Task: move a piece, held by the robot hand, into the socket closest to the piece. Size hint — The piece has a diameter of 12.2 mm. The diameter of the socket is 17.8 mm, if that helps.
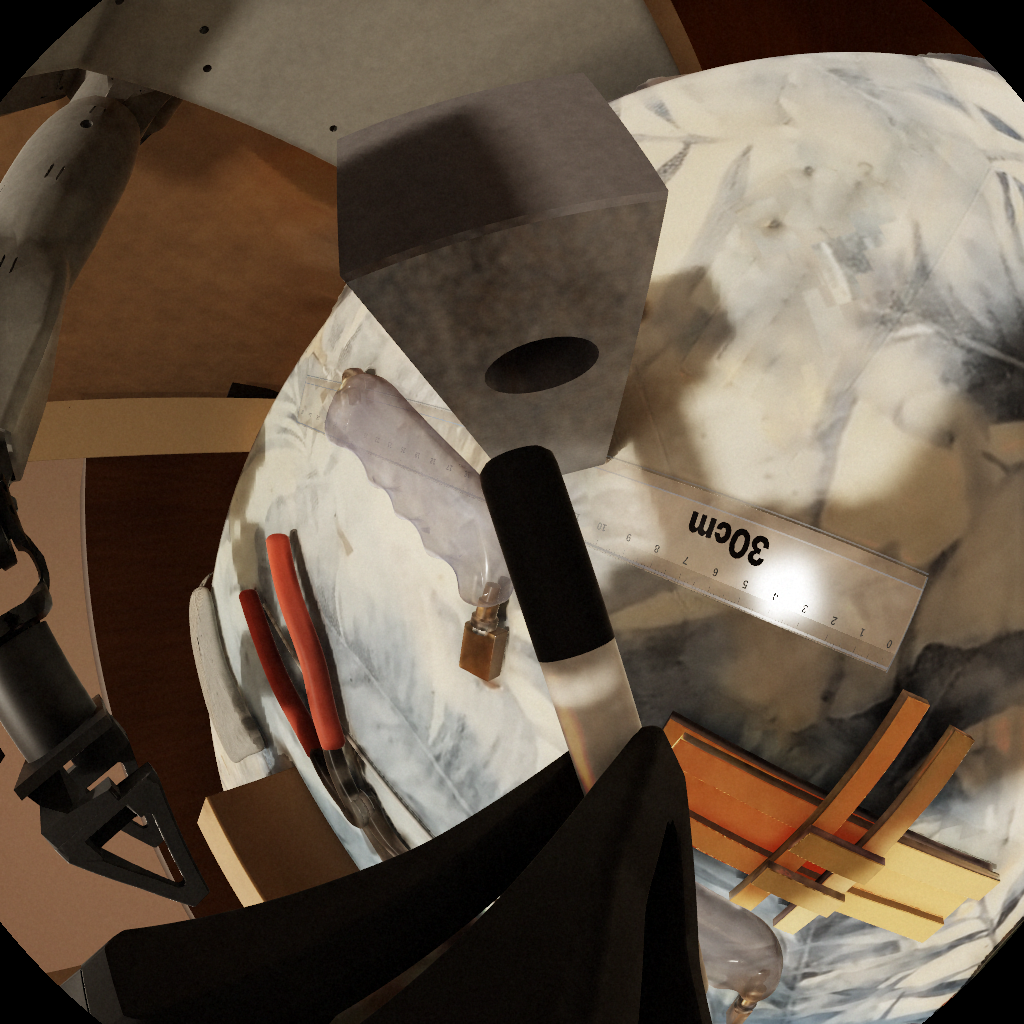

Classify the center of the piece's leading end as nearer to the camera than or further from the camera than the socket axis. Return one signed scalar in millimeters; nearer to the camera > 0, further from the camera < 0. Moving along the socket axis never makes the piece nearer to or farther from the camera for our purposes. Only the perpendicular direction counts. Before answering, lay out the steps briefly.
Leading end at [513, 458], socket at [542, 367]
Gap along the axis ≈ 11.5 mm
Pushed straight in, it lands at [497, 391]
Its miss has a component of 11.8 px further from the camera
Scale that way ≈ 2.61 px/mm
Offset = 11.8 / 2.61 = 4.5 mm
Answer: -4.5

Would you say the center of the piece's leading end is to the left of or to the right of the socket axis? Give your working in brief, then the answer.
Leading end at [513, 458], socket at [542, 367]
Gap along the axis ≈ 11.5 mm
Pushed straight in, it lands at [497, 391]
Its miss has a component of 49.5 px to the left
Scale that way ≈ 6.39 px/mm
Offset = 49.5 / 6.39 = 7.7 mm
Answer: Left
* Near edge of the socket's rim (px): [538, 339]
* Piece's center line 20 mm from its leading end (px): [555, 582]
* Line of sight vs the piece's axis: 75°
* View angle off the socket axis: 65°
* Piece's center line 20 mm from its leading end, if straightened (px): [544, 585]
